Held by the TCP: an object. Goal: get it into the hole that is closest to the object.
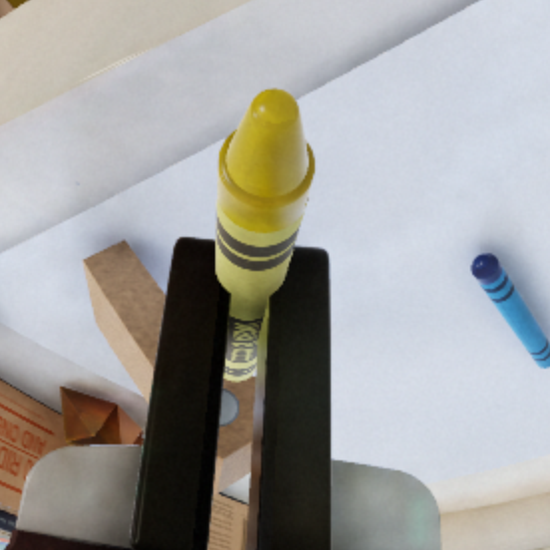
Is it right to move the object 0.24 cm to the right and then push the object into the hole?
Not yet. That move goes the wrong way. Swing the object's rear end 13° away from the viewer, pivoting on its leading end. Shift the object 0.24 cm to the left. Then slide it straight in.
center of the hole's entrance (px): (217, 407)
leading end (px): (236, 362)
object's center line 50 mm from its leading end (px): (248, 285)
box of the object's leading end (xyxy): [215, 342, 257, 382]
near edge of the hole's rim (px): (214, 424)
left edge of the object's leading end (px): (215, 359)
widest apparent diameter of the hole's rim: 39 px
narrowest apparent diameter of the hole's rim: 34 px
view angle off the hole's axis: 20°
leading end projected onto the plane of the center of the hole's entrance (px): (228, 409)
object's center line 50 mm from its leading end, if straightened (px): (261, 209)
